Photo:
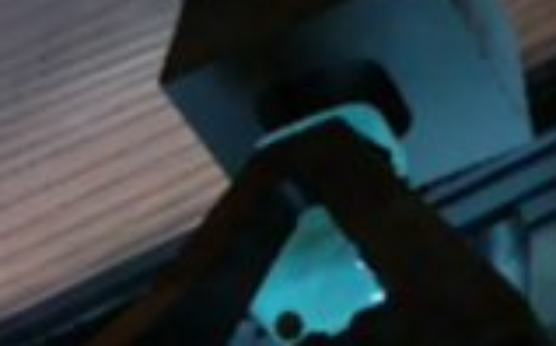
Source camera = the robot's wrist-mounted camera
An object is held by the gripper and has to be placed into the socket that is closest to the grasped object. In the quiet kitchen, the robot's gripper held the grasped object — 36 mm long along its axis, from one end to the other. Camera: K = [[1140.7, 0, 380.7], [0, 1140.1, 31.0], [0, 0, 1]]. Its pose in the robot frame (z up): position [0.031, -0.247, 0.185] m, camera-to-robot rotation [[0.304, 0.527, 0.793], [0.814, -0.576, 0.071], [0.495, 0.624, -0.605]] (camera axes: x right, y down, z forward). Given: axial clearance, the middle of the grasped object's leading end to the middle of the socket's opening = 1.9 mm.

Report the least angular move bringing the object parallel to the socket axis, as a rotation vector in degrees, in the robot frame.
[1, 0, 0]
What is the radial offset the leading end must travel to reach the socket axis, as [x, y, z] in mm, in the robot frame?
[-3.9, 2.6, -0.7]
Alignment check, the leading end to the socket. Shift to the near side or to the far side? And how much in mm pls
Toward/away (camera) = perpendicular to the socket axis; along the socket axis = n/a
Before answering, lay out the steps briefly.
Leading end at (331, 146), socket at (335, 117)
Gap along the axis ≈ 1.9 mm
Pushed straight in, it lands at (332, 139)
Its miss has a component of 22.8 px to the far side
Scale that way ≈ 4.86 px/mm
Offset = 22.8 / 4.86 = 4.7 mm
Answer: near side, 4.7 mm
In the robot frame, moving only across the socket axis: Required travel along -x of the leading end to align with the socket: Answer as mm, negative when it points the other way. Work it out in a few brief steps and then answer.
Move right ≈ 0.2 mm, along [0.37, 0.77, 0.52]
Move to the far side ≈ -4.7 mm, along [0.84, -0.52, 0.18]
x: 0.2 × 0.37 + -4.7 × 0.84 = -3.9 mm
Answer: 3.9
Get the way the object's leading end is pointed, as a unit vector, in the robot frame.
[0.41, 0.36, -0.84]
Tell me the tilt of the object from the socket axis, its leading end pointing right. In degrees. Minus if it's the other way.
-1
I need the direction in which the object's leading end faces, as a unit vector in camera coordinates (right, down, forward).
[0.00, -0.52, 0.86]
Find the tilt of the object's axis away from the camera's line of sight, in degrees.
37°
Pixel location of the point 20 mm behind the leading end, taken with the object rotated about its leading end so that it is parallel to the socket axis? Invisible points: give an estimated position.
(325, 226)
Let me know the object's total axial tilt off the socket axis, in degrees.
1°
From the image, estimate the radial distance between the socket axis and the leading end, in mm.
4.7 mm
